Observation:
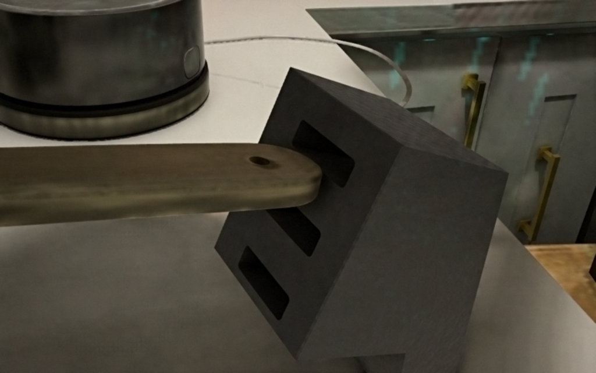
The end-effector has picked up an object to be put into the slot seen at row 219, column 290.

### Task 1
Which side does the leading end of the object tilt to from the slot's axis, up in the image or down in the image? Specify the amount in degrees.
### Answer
Up, 11°
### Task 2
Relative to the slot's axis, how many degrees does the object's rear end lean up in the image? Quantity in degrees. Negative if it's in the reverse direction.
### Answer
-11
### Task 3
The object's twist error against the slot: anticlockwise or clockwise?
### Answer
The twist error is anticlockwise.
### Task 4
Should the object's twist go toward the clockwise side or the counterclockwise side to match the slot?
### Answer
clockwise
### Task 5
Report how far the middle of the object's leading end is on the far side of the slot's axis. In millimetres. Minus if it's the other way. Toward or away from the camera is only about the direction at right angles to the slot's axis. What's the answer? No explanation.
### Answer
-7.1
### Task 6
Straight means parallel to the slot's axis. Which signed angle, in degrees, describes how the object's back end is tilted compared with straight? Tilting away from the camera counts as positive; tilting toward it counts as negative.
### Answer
+3°
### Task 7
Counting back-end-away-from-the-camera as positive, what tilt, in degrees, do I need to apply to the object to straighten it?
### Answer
-3 degrees
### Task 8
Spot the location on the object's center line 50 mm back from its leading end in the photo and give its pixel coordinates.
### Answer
(148, 179)
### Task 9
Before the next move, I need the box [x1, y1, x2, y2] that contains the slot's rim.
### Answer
[262, 183, 322, 259]
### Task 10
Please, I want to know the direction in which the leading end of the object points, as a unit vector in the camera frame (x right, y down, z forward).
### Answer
[0.82, -0.05, 0.57]
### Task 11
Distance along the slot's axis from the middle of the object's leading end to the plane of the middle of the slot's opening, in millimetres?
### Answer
0.9 mm
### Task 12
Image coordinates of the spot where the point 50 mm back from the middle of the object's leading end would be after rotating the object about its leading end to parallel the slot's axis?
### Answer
(156, 142)
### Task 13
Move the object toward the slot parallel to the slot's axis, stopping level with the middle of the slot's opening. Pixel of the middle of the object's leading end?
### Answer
(312, 172)
